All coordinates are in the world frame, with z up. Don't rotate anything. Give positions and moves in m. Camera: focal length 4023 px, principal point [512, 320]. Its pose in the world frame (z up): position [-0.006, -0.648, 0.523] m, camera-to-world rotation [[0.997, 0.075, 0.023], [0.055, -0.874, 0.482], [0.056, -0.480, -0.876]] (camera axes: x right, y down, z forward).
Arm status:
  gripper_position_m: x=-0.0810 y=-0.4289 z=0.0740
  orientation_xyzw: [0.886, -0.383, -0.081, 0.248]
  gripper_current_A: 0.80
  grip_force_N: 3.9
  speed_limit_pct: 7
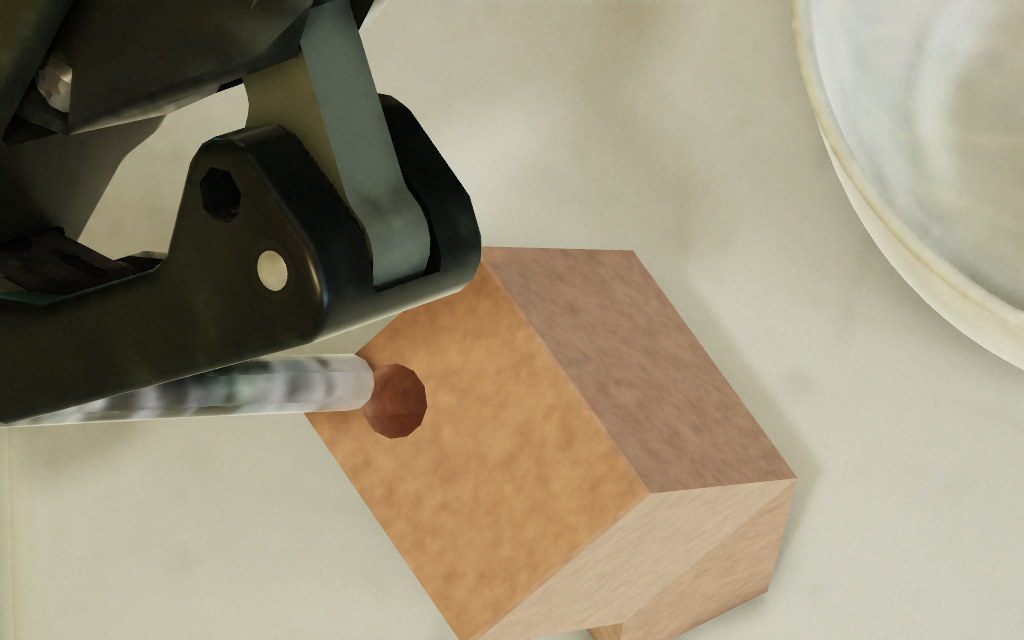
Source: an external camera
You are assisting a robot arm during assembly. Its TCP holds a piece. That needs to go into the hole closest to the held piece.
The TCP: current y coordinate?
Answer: -0.4289
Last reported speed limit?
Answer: 7%
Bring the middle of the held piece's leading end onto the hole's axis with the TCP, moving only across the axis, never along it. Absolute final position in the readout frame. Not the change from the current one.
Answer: x=-0.0768 y=-0.4321 z=0.0746
